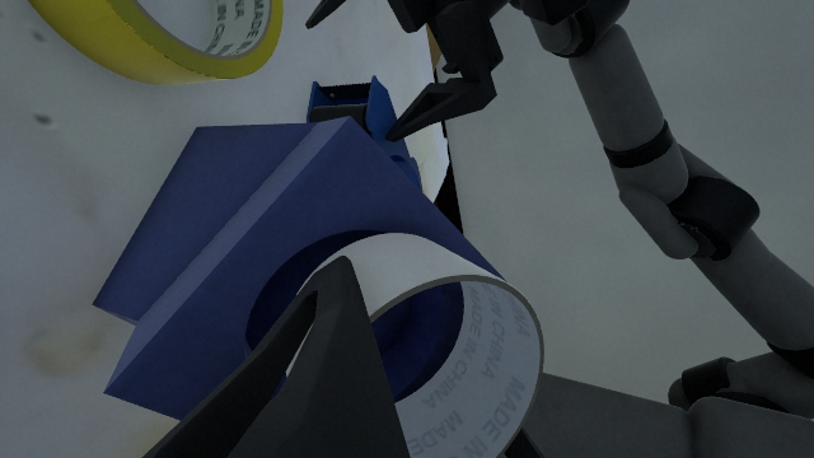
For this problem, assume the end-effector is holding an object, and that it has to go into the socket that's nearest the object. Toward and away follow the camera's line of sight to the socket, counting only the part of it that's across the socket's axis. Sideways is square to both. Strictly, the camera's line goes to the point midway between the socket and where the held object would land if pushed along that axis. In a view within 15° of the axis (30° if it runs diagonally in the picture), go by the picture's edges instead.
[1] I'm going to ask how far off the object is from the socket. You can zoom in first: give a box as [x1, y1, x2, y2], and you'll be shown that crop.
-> [140, 68, 530, 458]
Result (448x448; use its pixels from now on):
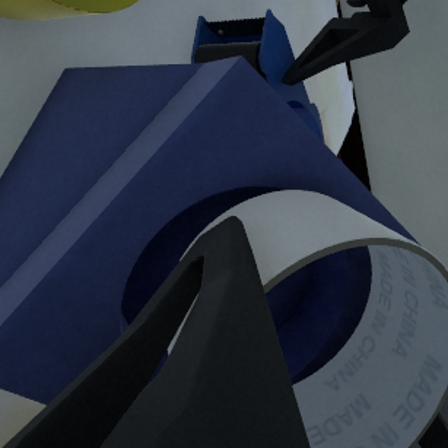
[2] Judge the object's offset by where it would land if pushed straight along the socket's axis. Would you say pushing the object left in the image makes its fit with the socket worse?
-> No
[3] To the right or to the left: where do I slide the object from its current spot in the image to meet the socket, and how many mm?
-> To the left, 9.3 mm
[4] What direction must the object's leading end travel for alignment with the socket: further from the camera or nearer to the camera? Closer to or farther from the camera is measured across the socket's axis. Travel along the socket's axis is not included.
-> Nearer
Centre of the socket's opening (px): (249, 300)
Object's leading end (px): (282, 299)
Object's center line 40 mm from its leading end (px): (337, 371)
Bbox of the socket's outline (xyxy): [120, 186, 348, 407]
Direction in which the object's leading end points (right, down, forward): [-0.42, -0.23, 0.87]
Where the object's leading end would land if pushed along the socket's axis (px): (278, 294)
